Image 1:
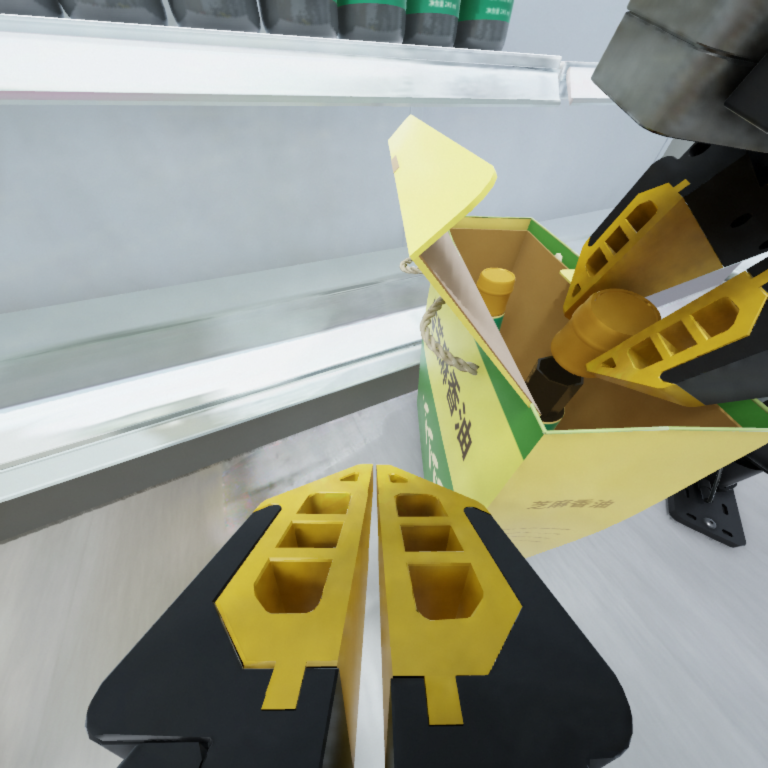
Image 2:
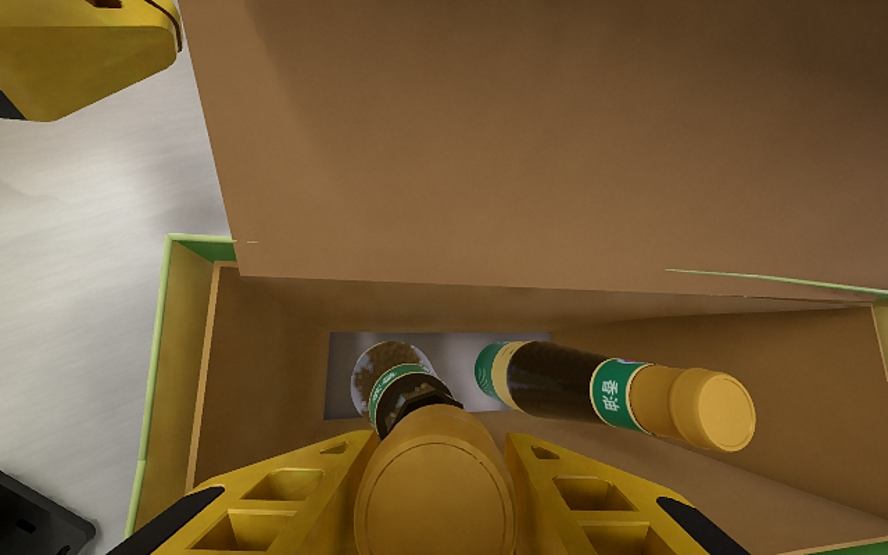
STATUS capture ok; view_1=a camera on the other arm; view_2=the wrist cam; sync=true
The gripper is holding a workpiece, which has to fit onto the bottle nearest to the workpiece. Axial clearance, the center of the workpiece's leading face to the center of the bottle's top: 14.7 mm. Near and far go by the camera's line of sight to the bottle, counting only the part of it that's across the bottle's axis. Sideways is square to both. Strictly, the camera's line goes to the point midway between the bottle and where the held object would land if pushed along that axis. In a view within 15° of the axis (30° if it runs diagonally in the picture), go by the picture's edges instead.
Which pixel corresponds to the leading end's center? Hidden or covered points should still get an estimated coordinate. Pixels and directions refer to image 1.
(581, 352)
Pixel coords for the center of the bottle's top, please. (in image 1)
(560, 370)
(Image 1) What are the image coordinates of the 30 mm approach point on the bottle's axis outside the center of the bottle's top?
(587, 330)
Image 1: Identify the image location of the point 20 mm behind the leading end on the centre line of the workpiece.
(605, 330)
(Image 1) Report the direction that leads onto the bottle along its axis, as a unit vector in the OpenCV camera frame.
[-0.01, 0.68, 0.73]
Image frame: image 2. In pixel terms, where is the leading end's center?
(439, 465)
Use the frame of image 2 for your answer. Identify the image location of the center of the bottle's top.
(431, 434)
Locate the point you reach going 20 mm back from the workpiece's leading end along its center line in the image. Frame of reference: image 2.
(437, 492)
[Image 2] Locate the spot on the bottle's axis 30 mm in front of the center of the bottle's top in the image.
(454, 465)
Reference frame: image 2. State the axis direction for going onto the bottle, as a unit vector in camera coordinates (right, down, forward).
[-0.23, 0.20, 0.95]
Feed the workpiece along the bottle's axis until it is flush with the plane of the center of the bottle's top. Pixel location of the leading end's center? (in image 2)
(430, 450)
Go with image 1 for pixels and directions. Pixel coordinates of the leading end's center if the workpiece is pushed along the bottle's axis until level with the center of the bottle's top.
(568, 370)
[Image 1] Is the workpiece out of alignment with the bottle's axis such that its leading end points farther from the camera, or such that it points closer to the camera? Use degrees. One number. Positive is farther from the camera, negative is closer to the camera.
12
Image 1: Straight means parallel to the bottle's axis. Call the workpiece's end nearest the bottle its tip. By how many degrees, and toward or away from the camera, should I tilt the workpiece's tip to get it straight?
12 degrees, toward the camera.
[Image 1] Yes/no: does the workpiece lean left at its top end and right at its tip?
no
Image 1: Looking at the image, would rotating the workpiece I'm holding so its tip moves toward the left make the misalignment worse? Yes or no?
Yes
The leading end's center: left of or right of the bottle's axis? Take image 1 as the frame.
Right
